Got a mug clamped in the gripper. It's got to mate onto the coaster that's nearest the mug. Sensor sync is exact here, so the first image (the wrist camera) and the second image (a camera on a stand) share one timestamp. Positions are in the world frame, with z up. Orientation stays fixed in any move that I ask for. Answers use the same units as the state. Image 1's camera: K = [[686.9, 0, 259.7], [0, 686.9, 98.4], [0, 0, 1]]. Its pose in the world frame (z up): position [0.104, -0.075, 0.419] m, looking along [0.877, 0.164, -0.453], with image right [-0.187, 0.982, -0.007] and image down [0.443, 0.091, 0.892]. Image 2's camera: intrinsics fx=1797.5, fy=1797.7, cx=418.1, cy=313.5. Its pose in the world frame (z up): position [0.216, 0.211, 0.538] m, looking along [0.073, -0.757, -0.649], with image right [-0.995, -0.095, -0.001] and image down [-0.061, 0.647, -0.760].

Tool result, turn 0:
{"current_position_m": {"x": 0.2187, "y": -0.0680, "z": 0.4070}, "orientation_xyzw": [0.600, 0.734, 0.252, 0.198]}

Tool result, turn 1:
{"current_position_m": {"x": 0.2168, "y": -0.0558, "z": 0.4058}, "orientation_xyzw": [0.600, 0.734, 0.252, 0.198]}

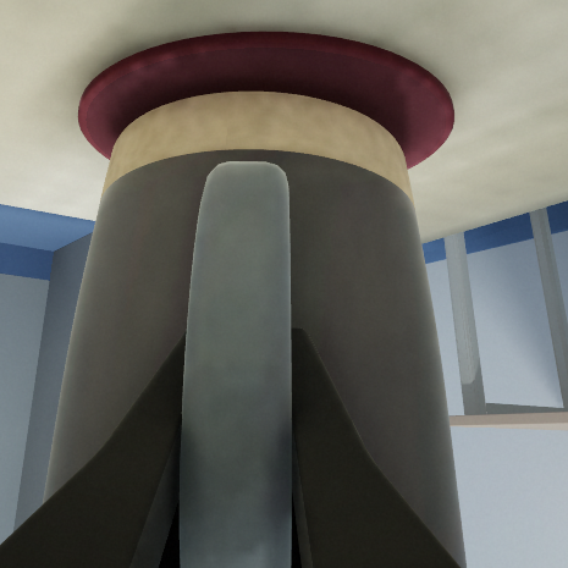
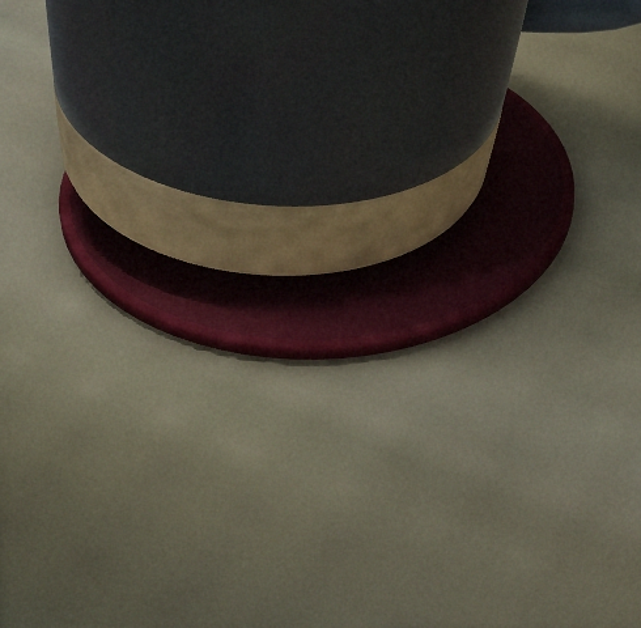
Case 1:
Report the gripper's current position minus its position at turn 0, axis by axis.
{"x": -0.0019, "y": 0.0122, "z": -0.0012}

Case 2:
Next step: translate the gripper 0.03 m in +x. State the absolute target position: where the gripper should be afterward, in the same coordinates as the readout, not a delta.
{"x": 0.2468, "y": -0.0558, "z": 0.4058}

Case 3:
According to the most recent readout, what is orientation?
[0.600, 0.734, 0.252, 0.198]
